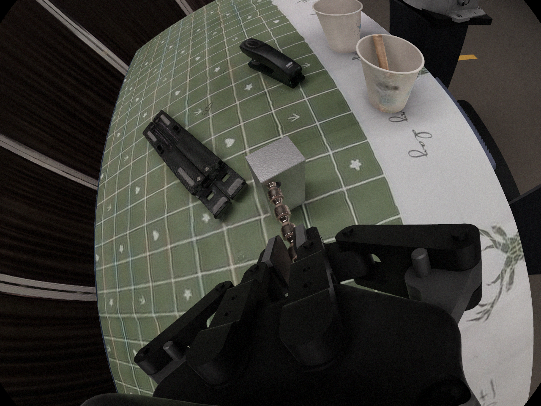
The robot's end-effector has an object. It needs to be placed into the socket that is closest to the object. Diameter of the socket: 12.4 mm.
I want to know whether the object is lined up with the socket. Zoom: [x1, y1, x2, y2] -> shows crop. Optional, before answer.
[230, 150, 330, 250]
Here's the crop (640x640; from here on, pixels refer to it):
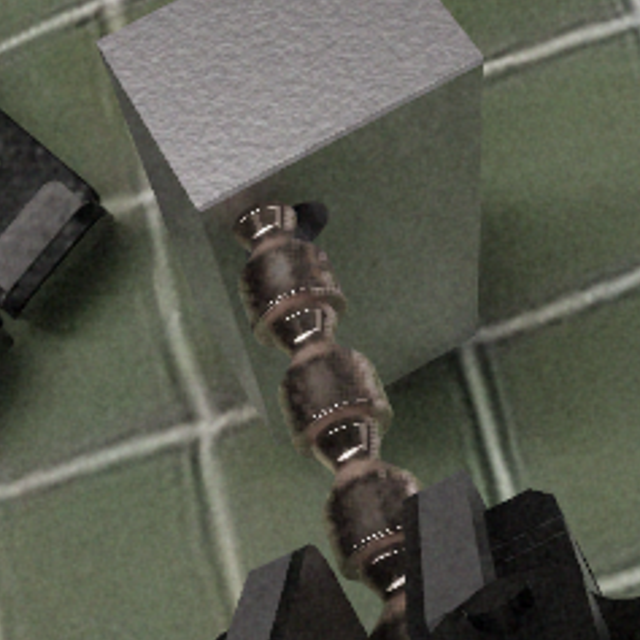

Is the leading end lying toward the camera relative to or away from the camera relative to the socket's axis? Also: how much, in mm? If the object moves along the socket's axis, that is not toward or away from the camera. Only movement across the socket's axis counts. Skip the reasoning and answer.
toward, 9 mm

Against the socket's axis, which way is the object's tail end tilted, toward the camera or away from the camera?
toward

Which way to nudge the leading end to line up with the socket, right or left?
right

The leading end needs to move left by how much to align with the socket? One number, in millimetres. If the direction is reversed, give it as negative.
-2

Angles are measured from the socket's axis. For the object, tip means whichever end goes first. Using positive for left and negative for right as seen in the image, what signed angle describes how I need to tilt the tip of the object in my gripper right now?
9°

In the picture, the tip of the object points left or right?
right

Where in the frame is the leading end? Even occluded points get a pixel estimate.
[262, 220]

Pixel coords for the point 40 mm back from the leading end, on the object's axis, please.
[369, 497]

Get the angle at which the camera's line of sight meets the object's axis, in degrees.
53 degrees

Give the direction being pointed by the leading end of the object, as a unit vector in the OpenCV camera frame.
[-0.29, -0.79, 0.54]

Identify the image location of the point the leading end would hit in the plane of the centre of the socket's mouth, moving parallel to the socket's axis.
[257, 212]

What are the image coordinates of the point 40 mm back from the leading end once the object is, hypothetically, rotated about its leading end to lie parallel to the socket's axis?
[431, 489]

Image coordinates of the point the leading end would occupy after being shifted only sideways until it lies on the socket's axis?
[291, 241]
